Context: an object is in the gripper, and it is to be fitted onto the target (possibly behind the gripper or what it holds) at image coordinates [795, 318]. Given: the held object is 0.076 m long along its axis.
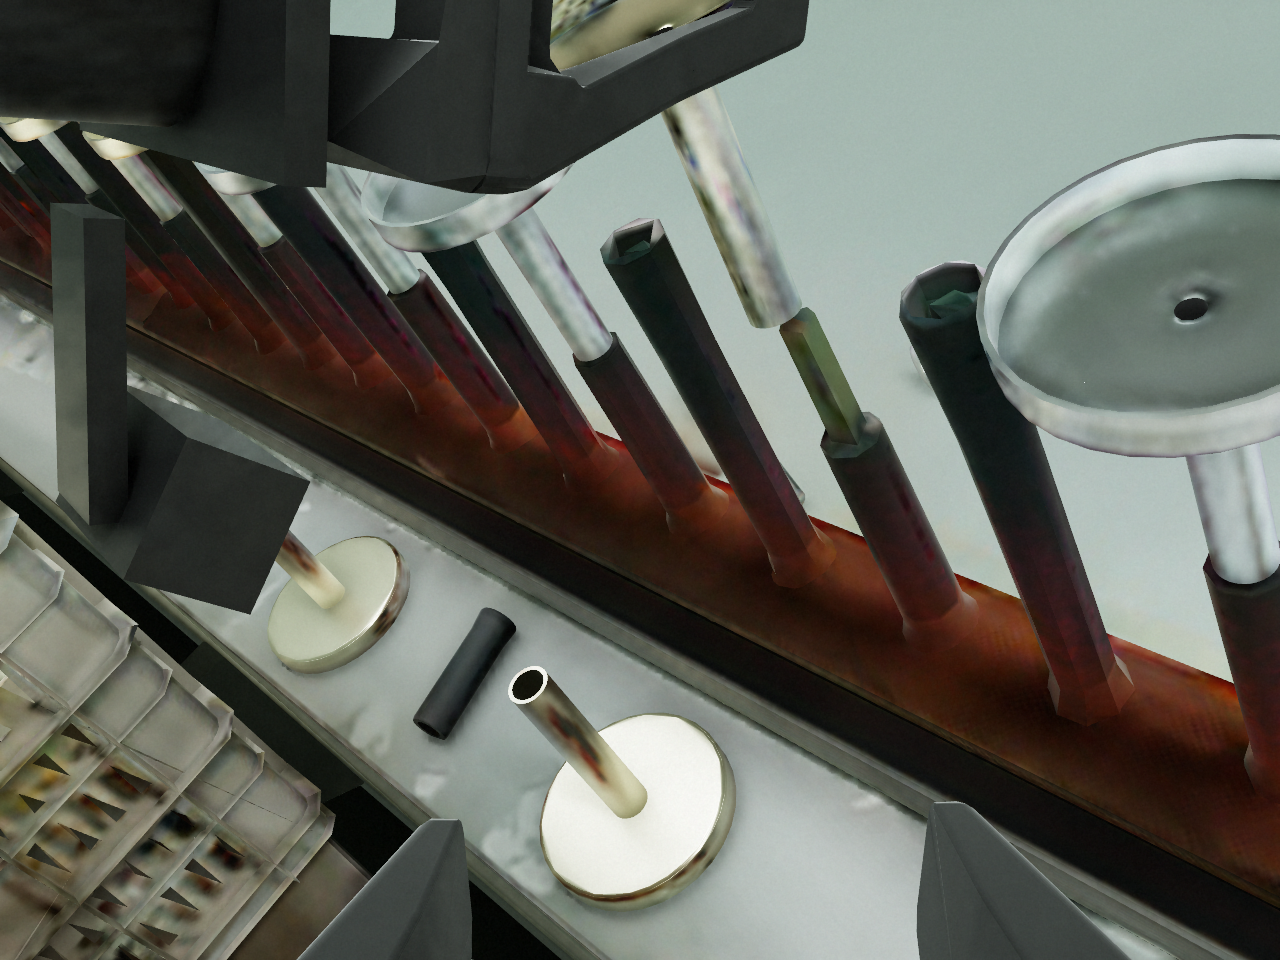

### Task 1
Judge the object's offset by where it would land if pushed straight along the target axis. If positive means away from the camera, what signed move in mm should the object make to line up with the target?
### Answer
+2 mm
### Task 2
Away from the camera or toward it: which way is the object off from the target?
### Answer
toward
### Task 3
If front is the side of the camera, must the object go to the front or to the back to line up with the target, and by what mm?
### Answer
To the back, 2 mm.
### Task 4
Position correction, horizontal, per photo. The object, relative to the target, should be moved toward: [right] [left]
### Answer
Right
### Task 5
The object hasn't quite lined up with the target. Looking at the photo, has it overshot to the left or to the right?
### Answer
It has overshot to the left.
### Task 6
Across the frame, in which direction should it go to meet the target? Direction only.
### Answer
right
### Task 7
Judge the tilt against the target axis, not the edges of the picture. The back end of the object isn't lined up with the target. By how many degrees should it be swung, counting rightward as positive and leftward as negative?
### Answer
-4°
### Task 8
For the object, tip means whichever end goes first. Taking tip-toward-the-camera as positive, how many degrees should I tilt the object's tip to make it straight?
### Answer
-7 degrees
